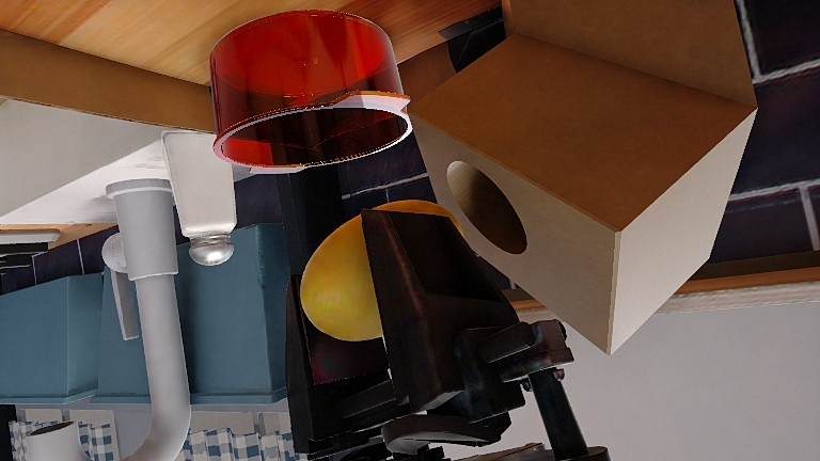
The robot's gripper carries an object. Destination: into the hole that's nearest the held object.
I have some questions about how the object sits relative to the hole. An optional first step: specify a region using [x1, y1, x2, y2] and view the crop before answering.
[230, 81, 610, 461]
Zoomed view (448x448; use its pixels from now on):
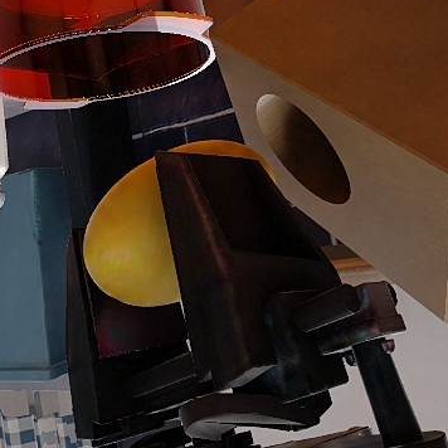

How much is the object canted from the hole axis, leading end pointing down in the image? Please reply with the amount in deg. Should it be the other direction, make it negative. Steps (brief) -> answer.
Leading end at (265, 166)
50 mm back along its center line: (96, 276)
If it were straight, that would be at (108, 292)
The difference has a component of 19.5 px up in the image
At about 4.28 px/mm, that's 19.5 / 4.28 = 4.6 mm
Its tail end leans asin(4.6 / 50) = 5° that way, so its leading end points down in the image
Answer: 5

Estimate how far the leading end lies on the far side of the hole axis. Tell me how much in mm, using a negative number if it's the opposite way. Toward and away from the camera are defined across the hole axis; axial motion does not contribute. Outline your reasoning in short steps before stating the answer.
Leading end at (265, 166), hole at (301, 151)
Gap along the axis ≈ 10.1 mm
Pushed straight in, it lands at (294, 143)
Its miss has a component of 0.6 px farther from the camera
Scale that way ≈ 1.46 px/mm
Offset = 0.6 / 1.46 = 0.4 mm
Answer: 0.4

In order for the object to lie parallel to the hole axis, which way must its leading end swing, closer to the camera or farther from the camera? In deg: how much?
Closer, 4°

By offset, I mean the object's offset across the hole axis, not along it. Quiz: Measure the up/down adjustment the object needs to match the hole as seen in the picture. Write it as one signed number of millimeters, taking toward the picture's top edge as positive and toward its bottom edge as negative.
-2.7 mm

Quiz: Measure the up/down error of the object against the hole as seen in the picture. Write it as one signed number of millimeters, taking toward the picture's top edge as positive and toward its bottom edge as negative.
+2.7 mm
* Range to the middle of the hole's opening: 14.7 cm
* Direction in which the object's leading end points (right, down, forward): [0.81, -0.51, 0.29]
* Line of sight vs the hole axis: 68°
